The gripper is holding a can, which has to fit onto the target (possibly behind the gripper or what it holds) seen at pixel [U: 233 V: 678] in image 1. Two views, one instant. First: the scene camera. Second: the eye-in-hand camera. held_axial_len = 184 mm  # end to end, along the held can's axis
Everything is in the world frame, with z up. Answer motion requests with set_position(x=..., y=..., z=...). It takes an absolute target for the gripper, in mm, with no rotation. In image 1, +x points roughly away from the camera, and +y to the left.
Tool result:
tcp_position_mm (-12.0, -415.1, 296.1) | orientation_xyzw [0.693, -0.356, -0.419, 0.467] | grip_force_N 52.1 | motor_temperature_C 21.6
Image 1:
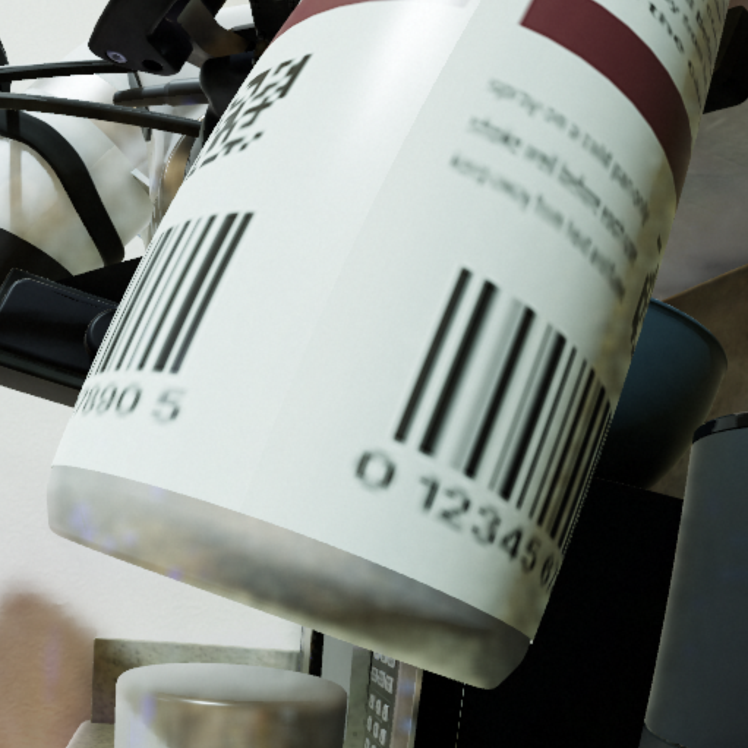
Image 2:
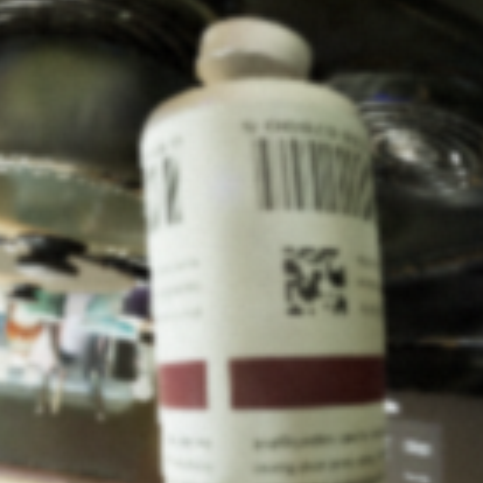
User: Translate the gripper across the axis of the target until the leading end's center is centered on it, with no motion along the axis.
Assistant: set_position(x=-9.1, y=-411.1, z=296.1)
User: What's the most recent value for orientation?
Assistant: [0.693, -0.356, -0.419, 0.467]
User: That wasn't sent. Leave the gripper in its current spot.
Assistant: set_position(x=-12.0, y=-415.1, z=296.1)
